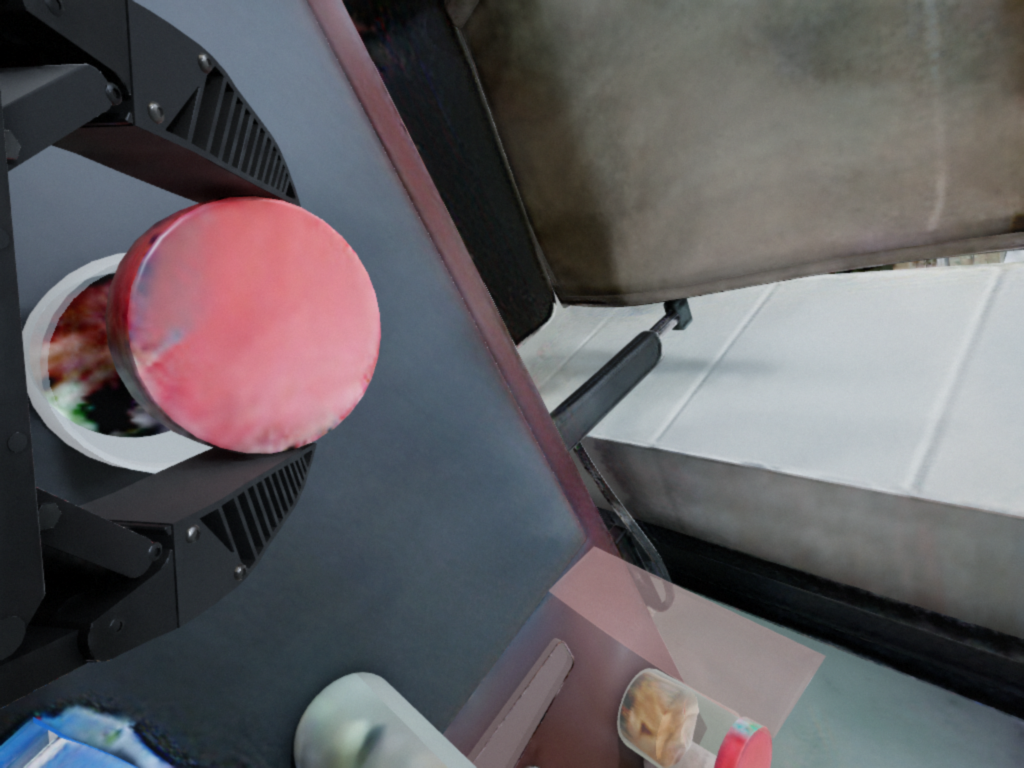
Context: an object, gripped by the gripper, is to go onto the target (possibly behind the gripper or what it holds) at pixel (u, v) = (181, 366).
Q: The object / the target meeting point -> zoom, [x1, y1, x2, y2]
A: [0, 150, 560, 710]
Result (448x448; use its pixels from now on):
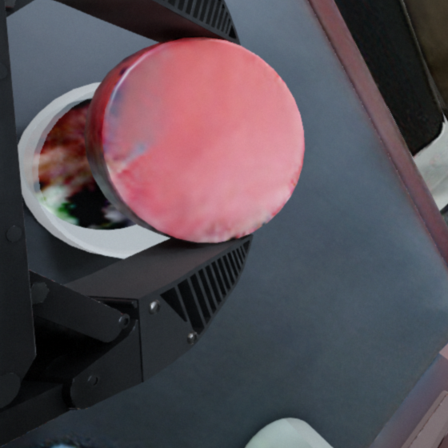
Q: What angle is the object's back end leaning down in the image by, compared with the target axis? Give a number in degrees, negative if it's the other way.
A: 0
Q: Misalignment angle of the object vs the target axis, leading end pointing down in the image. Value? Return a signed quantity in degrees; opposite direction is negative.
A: 0
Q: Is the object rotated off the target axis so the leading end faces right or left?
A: left
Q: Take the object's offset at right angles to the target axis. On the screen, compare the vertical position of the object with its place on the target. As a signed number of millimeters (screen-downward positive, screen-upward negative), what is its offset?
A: -11 mm
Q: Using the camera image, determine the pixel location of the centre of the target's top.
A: (145, 172)
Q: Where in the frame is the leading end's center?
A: (200, 142)
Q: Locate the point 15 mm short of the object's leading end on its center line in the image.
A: (219, 142)
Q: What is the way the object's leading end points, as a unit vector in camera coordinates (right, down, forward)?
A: [-0.76, -0.07, 0.65]
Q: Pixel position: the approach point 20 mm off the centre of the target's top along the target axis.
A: (159, 176)
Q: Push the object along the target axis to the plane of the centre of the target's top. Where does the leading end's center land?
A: (192, 142)
